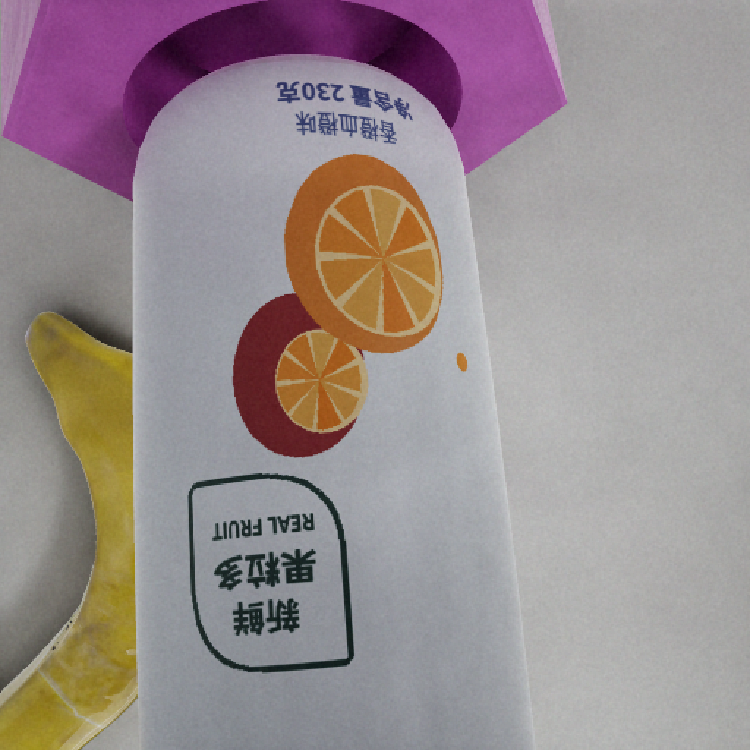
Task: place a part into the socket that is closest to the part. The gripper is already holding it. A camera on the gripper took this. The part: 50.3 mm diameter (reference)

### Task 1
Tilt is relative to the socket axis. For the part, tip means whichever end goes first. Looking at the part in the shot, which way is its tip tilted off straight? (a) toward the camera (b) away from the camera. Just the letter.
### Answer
b

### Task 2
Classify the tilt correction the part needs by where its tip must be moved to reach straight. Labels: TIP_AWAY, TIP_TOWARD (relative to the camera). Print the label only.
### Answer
TIP_TOWARD

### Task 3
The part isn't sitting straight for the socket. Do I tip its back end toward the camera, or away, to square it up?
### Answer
Away

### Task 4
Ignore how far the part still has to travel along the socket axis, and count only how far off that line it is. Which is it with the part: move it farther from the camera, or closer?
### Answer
Move it closer to the camera, 2.8 mm.

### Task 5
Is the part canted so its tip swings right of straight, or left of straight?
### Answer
Right

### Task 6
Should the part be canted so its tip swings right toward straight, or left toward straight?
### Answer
Left
